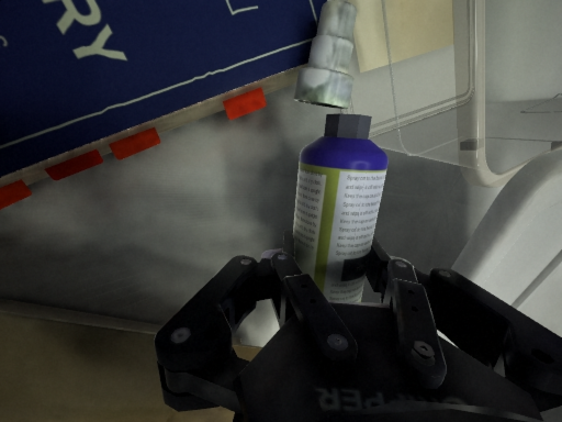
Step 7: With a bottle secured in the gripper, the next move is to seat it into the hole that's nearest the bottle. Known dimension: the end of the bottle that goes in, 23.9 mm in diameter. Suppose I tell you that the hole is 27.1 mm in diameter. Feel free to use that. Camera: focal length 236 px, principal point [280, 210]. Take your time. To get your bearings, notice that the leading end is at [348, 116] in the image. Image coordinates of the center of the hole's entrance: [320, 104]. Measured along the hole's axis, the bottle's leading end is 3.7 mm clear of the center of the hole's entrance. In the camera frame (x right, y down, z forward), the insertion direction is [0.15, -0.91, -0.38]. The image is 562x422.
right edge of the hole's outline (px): [344, 108]
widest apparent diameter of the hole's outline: 48 px
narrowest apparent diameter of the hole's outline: 3 px
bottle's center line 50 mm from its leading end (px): [336, 201]
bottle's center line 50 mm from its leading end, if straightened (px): [327, 199]
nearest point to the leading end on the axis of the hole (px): [319, 111]
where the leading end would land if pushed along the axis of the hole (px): [349, 108]

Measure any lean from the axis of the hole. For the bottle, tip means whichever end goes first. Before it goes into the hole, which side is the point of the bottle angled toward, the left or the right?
It's angled toward the left.

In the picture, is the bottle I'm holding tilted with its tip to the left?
Yes

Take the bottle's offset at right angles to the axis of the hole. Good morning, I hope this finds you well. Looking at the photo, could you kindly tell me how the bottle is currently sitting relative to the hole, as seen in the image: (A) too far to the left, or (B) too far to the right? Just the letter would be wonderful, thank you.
B

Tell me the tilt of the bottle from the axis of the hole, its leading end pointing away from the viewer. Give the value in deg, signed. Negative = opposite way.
3.6
